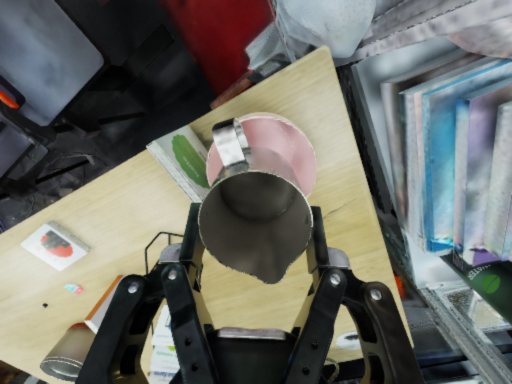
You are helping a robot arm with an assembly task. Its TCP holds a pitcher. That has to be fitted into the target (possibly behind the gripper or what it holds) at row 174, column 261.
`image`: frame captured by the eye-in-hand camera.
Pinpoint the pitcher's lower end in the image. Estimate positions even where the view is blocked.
(257, 186)

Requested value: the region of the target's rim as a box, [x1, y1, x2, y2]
[207, 118, 315, 218]

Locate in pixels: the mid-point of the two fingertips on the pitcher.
(256, 201)

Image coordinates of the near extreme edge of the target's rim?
(264, 117)

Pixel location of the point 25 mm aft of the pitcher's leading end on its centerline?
(256, 194)

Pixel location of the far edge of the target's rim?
(259, 218)

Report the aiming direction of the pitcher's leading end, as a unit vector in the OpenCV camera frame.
[0.02, -0.32, 0.95]

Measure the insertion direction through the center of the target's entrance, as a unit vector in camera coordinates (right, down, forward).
[0.03, -0.46, 0.89]

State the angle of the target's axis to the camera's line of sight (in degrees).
22.5

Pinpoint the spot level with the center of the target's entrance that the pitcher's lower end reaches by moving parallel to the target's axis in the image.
(257, 174)

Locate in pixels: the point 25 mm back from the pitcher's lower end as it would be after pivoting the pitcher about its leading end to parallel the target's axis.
(256, 198)

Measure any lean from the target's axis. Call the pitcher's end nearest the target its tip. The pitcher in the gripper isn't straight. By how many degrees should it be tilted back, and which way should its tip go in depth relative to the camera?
9.0°, tip toward the camera

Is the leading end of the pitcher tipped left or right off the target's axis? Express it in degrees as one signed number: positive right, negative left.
-0.4
